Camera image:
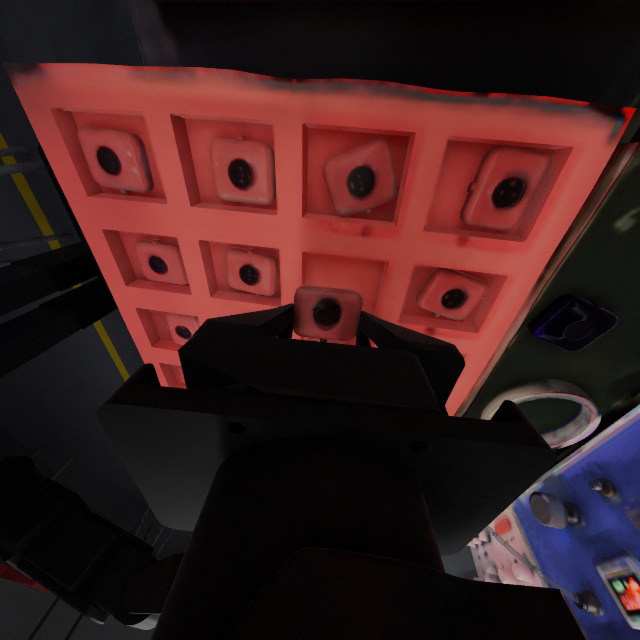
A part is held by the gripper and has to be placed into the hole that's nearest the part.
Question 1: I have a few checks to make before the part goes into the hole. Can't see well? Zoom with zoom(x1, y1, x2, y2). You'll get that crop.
zoom(240, 190, 420, 370)
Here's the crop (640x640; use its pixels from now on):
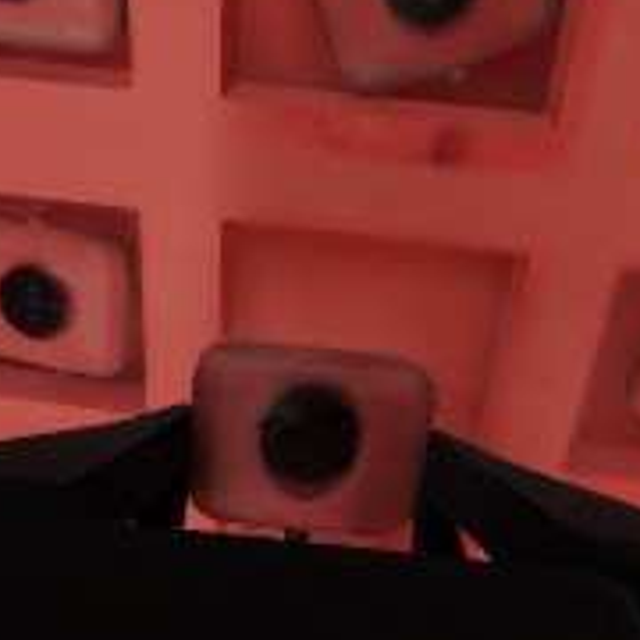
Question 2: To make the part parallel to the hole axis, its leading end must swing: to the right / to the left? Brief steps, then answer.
Leading end at (308, 431)
10 mm back along its center line: (307, 459)
If it were straight, that would be at (301, 461)
The difference has a component of 5.1 px to the right
At about 5.92 px/mm, that's 5.1 / 5.92 = 0.9 mm
Its tail end leans asin(0.9 / 10) = 5° that way, so its leading end points to the left
Answer: Right
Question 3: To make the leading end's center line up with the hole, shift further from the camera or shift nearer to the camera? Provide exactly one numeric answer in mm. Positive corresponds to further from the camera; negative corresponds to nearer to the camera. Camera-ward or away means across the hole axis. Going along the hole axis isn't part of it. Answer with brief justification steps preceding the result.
Leading end at (308, 431), hole at (361, 346)
Gap along the axis ≈ 35.1 mm
Pushed straight in, it lands at (328, 345)
Its miss has a component of 5.0 px further from the camera
Scale that way ≈ 4.29 px/mm
Offset = 5.0 / 4.29 = 1.2 mm
Answer: -1.2
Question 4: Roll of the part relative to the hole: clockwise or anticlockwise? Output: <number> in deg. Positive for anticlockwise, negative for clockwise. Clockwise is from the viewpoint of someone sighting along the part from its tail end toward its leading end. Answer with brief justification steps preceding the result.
Across its leading end, its midline runs from (193, 418) to (423, 443)
Matched to the hole, that would run from (193, 421) to (423, 441)
So it's rolled about 1° clockwise
Answer: -1
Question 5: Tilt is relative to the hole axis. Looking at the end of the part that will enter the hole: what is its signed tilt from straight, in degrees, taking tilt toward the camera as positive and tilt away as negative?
-4°
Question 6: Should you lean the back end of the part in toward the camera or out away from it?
away
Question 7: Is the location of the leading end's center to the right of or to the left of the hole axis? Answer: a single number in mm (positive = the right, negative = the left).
-6.9
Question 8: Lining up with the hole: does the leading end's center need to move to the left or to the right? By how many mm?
6.9 mm right
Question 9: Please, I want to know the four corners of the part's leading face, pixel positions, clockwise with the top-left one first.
(198, 328), (441, 355), (406, 522), (189, 498)
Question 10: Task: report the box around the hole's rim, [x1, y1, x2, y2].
[215, 217, 535, 460]
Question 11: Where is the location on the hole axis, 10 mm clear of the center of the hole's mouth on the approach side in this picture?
(357, 368)
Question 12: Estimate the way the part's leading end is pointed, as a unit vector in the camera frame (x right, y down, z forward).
[0.05, -0.51, 0.86]
